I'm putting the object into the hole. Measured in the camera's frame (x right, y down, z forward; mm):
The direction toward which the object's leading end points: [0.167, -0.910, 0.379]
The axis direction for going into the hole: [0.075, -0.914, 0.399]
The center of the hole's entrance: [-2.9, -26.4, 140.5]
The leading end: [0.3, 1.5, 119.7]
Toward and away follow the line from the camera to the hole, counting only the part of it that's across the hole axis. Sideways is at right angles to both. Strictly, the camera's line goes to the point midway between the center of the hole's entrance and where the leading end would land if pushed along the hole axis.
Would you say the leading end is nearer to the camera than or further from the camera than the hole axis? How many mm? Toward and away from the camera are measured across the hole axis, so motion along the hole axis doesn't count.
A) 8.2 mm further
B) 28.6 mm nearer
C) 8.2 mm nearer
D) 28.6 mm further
C

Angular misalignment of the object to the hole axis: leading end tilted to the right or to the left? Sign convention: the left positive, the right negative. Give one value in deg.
-5

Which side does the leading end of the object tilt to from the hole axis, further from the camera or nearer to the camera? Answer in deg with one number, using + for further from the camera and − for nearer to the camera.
-1

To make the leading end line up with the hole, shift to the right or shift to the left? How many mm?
5.3 mm left
